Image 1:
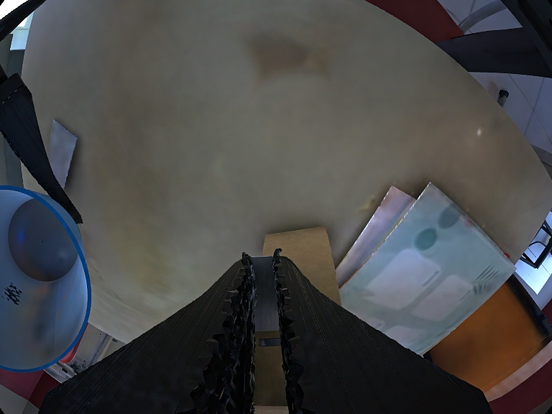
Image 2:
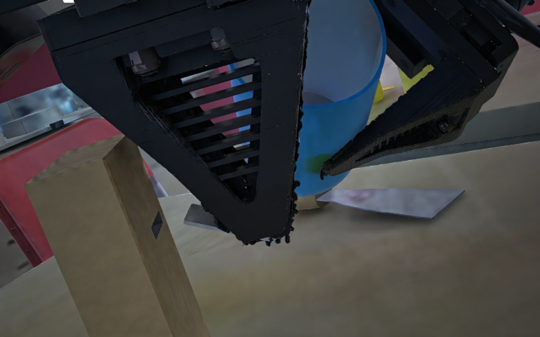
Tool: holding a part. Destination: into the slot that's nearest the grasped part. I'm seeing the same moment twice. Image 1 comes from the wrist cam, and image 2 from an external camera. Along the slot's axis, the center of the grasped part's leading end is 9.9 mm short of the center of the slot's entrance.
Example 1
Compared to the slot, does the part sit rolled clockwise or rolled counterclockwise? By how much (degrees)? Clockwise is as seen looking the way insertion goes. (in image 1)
counterclockwise, 9°

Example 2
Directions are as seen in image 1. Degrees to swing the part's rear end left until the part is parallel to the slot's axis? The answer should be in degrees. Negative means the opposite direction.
+15

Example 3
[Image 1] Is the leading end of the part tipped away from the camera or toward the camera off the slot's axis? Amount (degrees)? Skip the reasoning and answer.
toward, 26°

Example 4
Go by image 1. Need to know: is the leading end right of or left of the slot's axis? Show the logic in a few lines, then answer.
Leading end at (269, 330), slot at (278, 341)
Gap along the axis ≈ 9.9 mm
Pushed straight in, it lands at (274, 342)
Its miss has a component of 3.4 px left
Scale that way ≈ 2.31 px/mm
Offset = 3.4 / 2.31 = 1.5 mm
Answer: left
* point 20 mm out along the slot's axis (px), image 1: (267, 315)
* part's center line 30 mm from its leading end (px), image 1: (264, 259)
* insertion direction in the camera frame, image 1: [0.21, 0.87, 0.44]
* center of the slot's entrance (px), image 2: (157, 224)
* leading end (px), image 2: (187, 213)
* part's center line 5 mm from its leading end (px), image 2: (202, 216)
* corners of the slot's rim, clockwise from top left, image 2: (158, 213), (162, 222), (156, 237), (152, 226)
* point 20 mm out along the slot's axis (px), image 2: (216, 205)
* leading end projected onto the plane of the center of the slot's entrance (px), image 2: (157, 222)
